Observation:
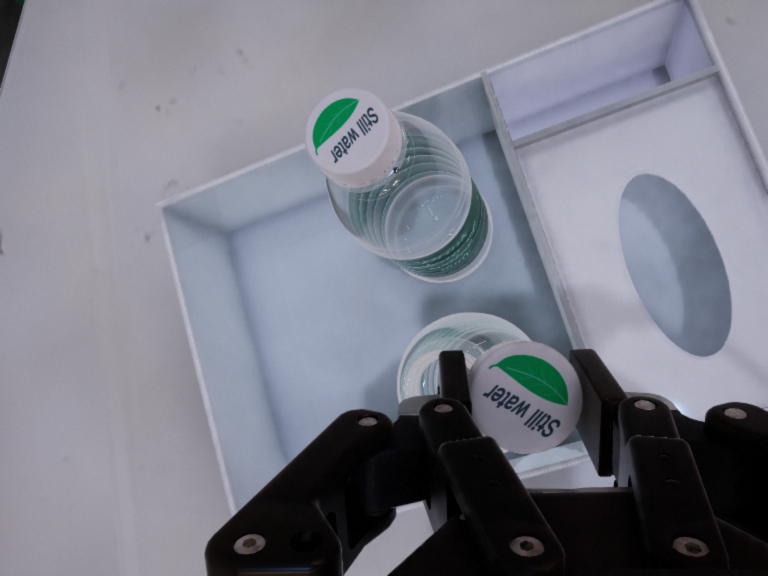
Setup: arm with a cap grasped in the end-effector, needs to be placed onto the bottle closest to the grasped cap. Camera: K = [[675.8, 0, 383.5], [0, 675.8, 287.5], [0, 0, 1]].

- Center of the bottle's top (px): (442, 389)
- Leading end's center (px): (518, 394)
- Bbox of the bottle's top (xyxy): [403, 349, 481, 429]
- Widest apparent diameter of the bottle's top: 80 px
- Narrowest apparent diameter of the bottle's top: 78 px
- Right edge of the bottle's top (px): (482, 389)
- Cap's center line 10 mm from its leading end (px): (523, 396)
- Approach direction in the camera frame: [0.25, 0.12, 0.96]
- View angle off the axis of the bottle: 10°
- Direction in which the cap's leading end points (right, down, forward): [0.04, 0.11, 0.99]
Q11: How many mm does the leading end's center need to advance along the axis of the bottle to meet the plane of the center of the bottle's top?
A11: Unclear when looking along the axis: probably 0 to 21 mm. A side view would help.
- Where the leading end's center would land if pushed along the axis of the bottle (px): (519, 393)
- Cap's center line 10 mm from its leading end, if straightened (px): (516, 395)
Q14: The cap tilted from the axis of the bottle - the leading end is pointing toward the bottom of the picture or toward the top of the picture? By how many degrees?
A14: 1° up
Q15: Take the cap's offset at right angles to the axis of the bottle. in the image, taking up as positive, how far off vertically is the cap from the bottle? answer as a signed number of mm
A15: -1.3 mm
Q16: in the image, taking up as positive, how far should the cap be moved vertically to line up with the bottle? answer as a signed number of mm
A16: +1.3 mm
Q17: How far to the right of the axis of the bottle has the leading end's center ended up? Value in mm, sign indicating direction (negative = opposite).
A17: 24.5
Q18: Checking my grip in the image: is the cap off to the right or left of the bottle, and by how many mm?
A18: Right, 24.5 mm
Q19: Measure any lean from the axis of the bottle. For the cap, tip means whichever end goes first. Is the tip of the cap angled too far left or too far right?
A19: Too far left
